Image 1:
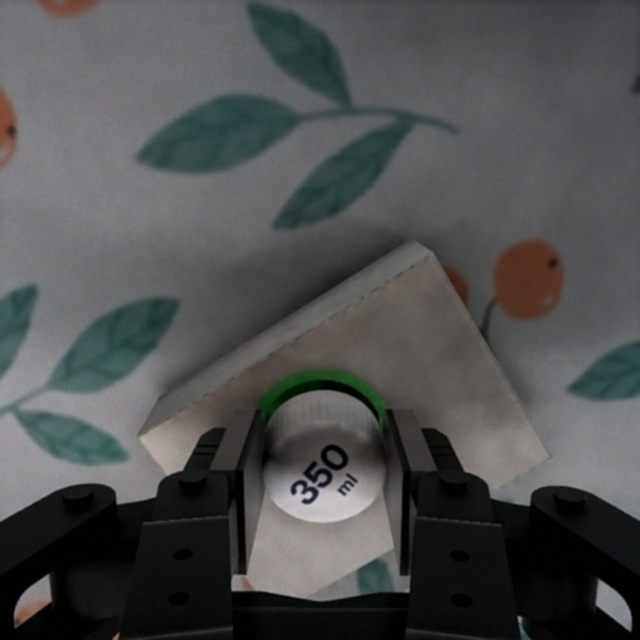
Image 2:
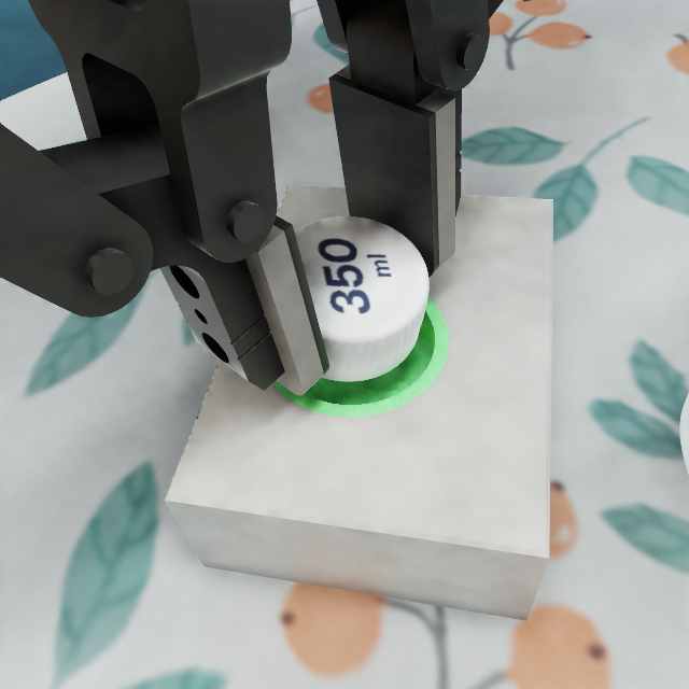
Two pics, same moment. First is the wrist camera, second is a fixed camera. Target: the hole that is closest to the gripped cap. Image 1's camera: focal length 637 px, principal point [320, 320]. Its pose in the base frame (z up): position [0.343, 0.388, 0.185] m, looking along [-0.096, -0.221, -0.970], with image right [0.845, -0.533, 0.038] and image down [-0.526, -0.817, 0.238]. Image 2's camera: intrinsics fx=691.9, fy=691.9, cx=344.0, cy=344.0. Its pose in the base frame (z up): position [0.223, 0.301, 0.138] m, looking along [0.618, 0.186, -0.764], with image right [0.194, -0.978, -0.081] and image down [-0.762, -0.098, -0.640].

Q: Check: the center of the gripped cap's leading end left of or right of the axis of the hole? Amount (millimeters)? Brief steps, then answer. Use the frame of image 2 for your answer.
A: Leading end at [345, 318], hole at [354, 339]
Gap along the axis ≈ 5.0 mm
Pushed straight in, it lands at [347, 334]
Its miss has a component of 6.4 px left
Scale that way ≈ 4.88 px/mm
Offset = 6.4 / 4.88 = 1.3 mm
So: Left, 1.3 mm

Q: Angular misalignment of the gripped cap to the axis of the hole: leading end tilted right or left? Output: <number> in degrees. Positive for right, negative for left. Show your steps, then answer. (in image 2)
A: Leading end at [345, 318]
10 mm back along its center line: [348, 287]
If it were straight, that would be at [341, 282]
The difference has a component of 6.7 px right
At about 5.31 px/mm, that's 6.7 / 5.31 = 1.3 mm
Its tail end leans asin(1.3 / 10) = 7° that way, so its leading end points left
So: -7

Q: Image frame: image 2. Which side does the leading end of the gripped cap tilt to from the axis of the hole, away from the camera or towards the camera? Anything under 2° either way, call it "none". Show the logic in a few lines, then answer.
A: Leading end at [345, 318]
10 mm back along its center line: [348, 287]
If it were straight, that would be at [341, 282]
The difference has a component of 5.0 px towards the camera
At about 3.76 px/mm, that's 5.0 / 3.76 = 1.3 mm
Its tail end leans asin(1.3 / 10) = 7° that way, so its leading end points away from the camera
So: Away

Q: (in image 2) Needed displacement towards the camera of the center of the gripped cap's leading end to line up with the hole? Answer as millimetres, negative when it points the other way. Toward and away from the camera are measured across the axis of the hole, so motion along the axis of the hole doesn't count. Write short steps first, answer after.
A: Image 2: leading end at [345, 318], hole at [354, 339]
Image 1: leading end at [322, 439], hole at [321, 438]
Let g be the gap along the axis, d the offset away from image 2's camera, and s the offset to the right in image 2
s ≈ -1.3 mm
In image 2 it looks 4.4 mm out along the axis: 0.65 g + 0.76 d + 0.01 s = 4.4
In image 1 it looks 0.3 mm out along the axis: 0.41 g - 0.62 d + 0.67 s = 0.3
Solving: g = 5.1 mm, d = 1.5 mm
So: +1.5
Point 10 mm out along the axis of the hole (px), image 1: [323, 455]
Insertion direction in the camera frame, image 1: [-0.04, -0.24, 0.97]
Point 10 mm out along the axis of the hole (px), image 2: [351, 305]
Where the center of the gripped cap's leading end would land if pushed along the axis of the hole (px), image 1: [321, 431]
